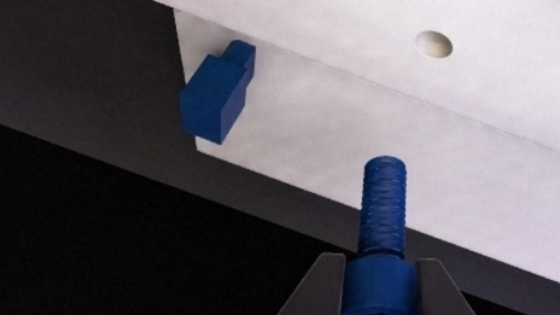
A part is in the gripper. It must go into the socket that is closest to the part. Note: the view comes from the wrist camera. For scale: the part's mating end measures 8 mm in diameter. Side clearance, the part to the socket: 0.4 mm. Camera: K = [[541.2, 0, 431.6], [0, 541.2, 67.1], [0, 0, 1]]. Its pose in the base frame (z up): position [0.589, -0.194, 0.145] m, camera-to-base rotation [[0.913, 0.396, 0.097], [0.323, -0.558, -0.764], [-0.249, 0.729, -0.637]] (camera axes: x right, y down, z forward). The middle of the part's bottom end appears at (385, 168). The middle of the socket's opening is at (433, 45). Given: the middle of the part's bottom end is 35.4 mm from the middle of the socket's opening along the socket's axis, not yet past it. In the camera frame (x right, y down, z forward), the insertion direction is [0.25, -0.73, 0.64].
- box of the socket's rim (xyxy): [415, 31, 452, 58]
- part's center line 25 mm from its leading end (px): (378, 300)
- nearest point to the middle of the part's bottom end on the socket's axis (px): (388, 173)
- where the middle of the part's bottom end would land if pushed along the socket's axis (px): (431, 39)
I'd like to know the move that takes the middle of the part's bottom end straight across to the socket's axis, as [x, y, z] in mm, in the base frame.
[1.0, -1.6, 0.0]
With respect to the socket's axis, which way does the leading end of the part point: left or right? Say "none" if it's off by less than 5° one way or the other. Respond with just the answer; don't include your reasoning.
left
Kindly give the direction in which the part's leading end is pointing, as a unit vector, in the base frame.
[-0.23, -0.15, -0.96]
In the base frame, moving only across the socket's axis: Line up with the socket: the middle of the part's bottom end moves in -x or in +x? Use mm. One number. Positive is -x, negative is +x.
-1.0
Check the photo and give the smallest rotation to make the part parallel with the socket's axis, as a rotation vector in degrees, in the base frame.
[9, -13, 0]
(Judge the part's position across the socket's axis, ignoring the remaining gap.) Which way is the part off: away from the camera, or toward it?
toward
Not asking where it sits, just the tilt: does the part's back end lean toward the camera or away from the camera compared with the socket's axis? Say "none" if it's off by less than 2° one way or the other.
toward
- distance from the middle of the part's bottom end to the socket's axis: 1.9 mm
